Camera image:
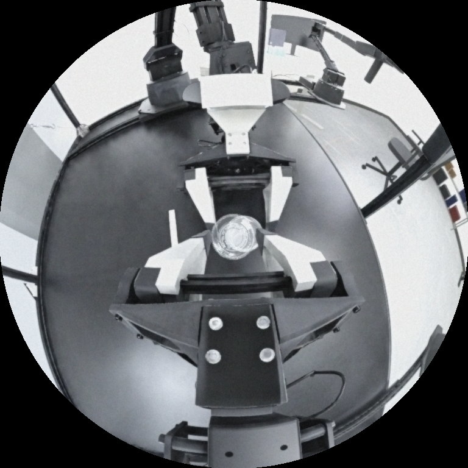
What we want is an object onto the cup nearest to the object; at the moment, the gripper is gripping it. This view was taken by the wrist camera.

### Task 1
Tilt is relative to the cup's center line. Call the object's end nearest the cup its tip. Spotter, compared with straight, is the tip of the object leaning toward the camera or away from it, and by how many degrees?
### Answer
Away from the camera, 21°

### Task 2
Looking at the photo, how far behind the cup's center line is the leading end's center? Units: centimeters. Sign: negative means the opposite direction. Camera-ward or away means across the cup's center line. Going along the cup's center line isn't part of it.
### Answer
-1.00

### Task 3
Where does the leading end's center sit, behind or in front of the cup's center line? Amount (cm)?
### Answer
1.00 cm in front

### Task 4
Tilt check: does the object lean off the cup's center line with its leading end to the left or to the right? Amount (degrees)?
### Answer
2° left

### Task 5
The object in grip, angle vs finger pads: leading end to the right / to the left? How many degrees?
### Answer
Unclear from this view: somewhere between 13° left and 17° right. A closer look or another angle would help.

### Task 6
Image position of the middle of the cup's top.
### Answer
(244, 232)

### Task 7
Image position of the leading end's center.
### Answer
(233, 236)

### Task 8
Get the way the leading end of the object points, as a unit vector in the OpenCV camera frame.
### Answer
[0.00, -0.03, 1.00]

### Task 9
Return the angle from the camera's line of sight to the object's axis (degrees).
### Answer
3

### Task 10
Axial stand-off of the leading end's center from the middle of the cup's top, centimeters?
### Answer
Hard to tell from this far: probably 1.00 to 2.90 cm. A closer look would help.

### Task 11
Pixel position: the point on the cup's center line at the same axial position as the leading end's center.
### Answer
(245, 228)

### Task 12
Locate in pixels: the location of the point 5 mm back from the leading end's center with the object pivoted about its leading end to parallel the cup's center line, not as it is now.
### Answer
(233, 235)

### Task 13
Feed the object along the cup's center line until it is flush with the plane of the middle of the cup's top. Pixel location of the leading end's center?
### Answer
(233, 240)
